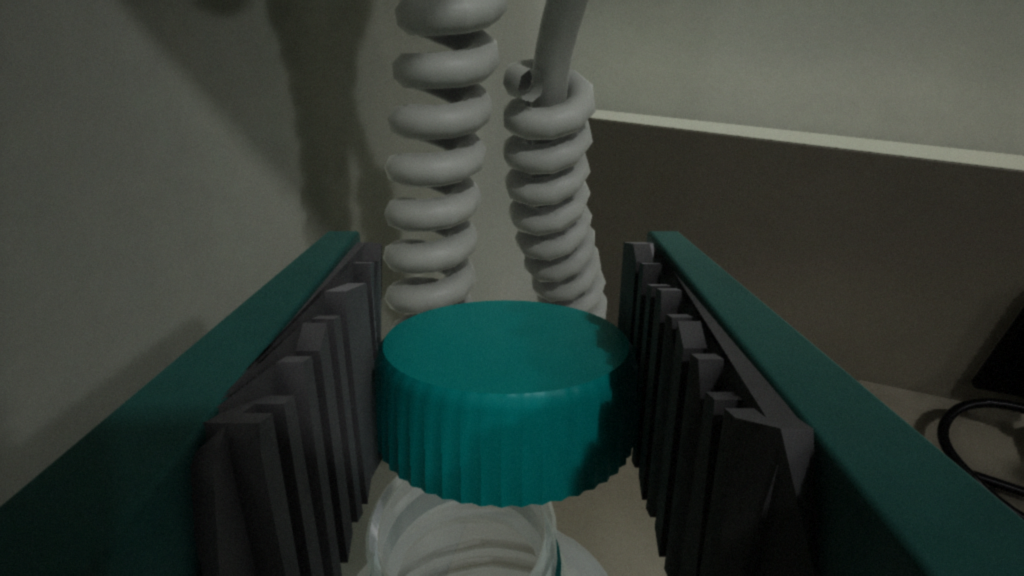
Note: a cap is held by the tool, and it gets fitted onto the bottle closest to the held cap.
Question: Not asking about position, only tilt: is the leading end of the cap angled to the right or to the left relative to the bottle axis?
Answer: left

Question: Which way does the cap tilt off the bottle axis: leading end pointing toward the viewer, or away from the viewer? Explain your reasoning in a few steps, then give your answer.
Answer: Leading end at (505, 426)
10 mm back along its center line: (506, 353)
If it were straight, that would be at (504, 372)
The difference has a component of 23.3 px away from the viewer
At about 6.17 px/mm, that's 23.3 / 6.17 = 3.8 mm
Its tail end leans asin(3.8 / 10) = 22° that way, so its leading end points toward the viewer
Answer: toward
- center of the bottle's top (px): (461, 524)
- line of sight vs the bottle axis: 29°
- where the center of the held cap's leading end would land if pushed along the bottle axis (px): (508, 512)
